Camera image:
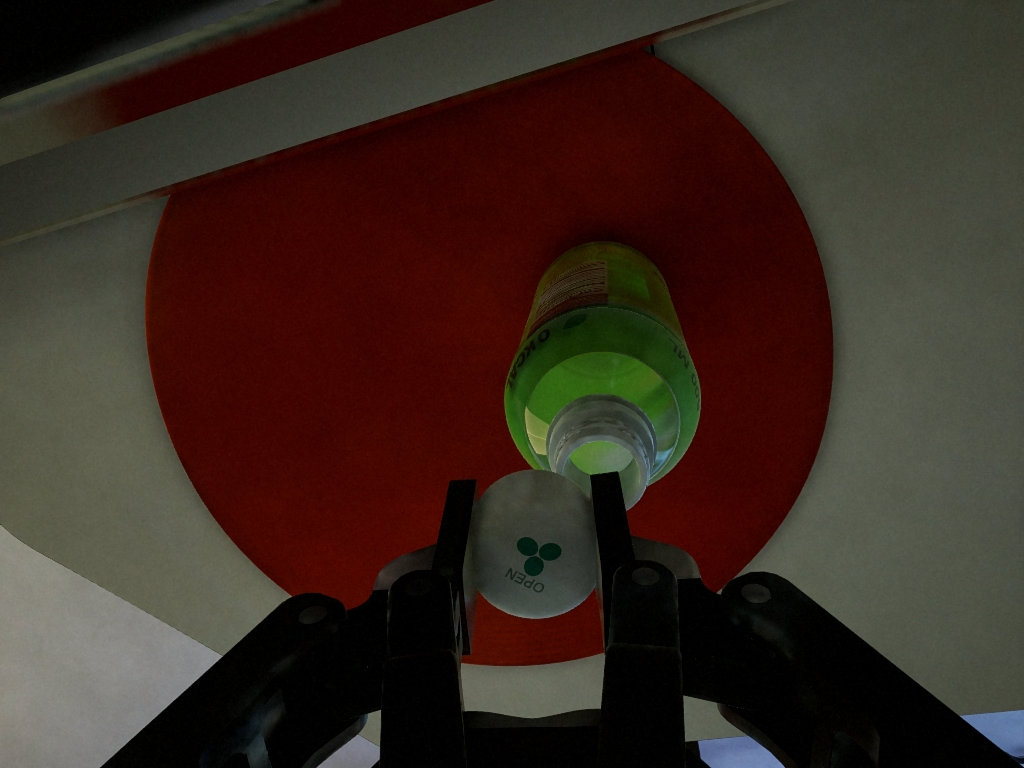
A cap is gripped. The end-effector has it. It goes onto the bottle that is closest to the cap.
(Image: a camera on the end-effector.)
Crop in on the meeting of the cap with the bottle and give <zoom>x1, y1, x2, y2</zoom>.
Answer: <zoom>320, 320, 680, 680</zoom>
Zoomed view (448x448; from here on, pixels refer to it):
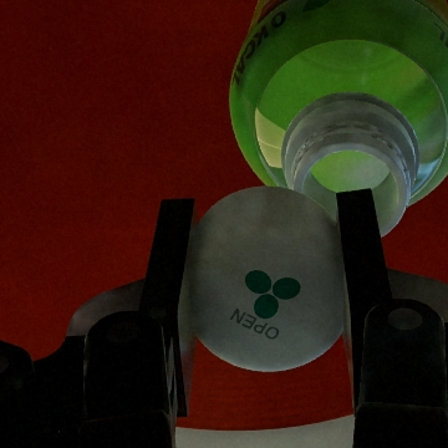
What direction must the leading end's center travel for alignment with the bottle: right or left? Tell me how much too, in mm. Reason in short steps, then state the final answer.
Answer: Leading end at (267, 254), bottle at (349, 195)
Gap along the axis ≈ 27.8 mm
Pushed straight on, it lands at (277, 192)
Its miss has a component of 72.1 px left
Scale that way ≈ 4.61 px/mm
Offset = 72.1 / 4.61 = 15.6 mm
=> 15.6 mm right
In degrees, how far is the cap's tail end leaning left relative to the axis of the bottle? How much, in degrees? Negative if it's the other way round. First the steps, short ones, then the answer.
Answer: Leading end at (267, 254)
10 mm back along its center line: (267, 281)
If it were straight, that would be at (262, 281)
The difference has a component of 4.6 px right
At about 5.49 px/mm, that's 4.6 / 5.49 = 0.8 mm
Its tail end leans asin(0.8 / 10) = 5° that way, so its leading end points left
=> -5
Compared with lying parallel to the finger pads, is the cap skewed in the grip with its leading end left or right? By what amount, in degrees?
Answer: 0°
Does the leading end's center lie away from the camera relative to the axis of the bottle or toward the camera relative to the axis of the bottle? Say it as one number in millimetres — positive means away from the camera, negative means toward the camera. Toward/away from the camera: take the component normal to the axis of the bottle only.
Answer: 0.9
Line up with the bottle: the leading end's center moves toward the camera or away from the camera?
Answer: Toward
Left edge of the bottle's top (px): (291, 189)
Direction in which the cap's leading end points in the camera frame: [0.02, -0.31, 0.95]
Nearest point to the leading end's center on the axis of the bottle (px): (349, 258)
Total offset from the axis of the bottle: 15.7 mm
